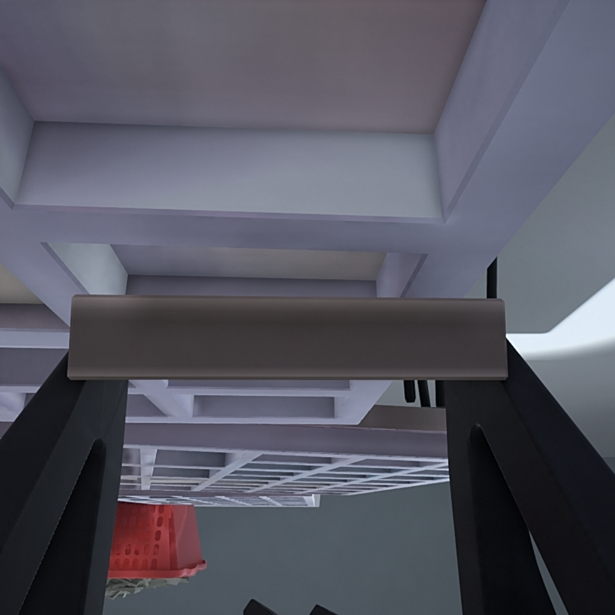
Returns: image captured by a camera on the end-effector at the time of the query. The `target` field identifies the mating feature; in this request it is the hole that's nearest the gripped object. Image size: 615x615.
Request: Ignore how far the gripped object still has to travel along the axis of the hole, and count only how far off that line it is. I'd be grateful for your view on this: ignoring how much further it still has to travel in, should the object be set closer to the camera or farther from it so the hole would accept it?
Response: farther

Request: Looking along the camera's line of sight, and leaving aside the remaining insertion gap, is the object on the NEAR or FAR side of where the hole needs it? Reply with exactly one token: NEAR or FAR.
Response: NEAR

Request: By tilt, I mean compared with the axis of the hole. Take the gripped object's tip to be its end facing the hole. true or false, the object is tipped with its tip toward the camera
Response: true

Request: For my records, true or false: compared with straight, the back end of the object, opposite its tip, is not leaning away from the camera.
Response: False

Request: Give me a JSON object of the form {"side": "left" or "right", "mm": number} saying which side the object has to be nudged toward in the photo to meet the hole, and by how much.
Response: {"side": "left", "mm": 7.4}

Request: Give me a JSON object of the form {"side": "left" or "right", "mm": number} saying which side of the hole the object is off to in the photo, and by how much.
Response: {"side": "right", "mm": 7.4}
